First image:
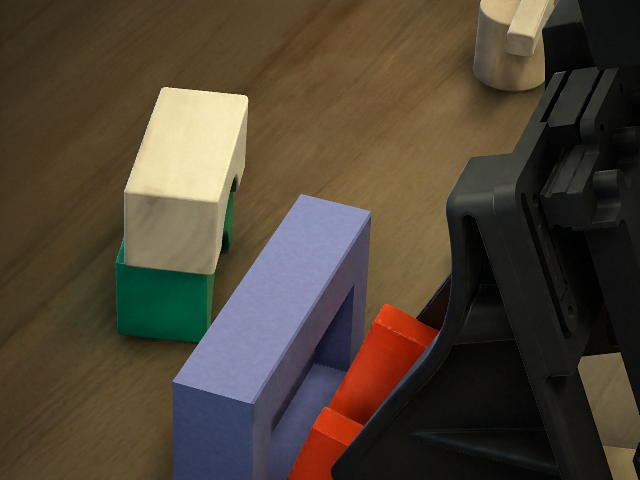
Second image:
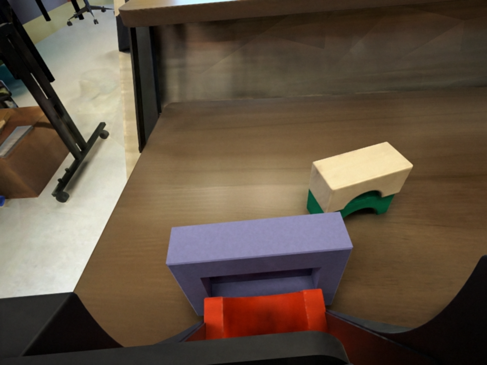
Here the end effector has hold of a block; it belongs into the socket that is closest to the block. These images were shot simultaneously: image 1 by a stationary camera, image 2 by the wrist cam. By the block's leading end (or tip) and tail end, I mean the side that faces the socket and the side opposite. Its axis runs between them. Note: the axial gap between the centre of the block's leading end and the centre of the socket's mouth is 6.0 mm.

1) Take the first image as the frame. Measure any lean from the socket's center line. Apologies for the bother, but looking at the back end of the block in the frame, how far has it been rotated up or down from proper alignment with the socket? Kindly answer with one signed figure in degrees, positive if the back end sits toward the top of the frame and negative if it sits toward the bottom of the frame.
-13°

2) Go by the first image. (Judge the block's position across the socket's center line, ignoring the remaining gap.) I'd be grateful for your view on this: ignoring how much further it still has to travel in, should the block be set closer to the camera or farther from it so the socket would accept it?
farther

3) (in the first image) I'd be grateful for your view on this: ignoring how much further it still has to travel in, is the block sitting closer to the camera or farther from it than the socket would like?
closer

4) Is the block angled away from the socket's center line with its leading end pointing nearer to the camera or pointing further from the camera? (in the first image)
Nearer

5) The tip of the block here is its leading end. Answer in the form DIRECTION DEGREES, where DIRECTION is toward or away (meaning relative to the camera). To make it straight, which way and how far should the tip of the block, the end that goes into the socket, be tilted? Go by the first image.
away 11

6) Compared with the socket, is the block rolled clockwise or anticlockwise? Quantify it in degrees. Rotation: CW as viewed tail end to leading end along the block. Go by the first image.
1° clockwise
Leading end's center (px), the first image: [332, 395]
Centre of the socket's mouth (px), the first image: [312, 395]
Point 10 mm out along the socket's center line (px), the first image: [346, 404]
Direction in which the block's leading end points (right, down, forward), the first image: [-0.88, -0.47, 0.09]
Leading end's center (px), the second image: [262, 295]
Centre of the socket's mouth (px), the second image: [261, 285]
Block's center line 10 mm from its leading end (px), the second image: [264, 315]
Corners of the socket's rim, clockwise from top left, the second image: [199, 277], [321, 267], [315, 293], [211, 301]
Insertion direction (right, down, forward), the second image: [-0.05, -0.71, 0.70]
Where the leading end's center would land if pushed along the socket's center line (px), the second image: [261, 284]
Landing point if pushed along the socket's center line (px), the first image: [312, 390]
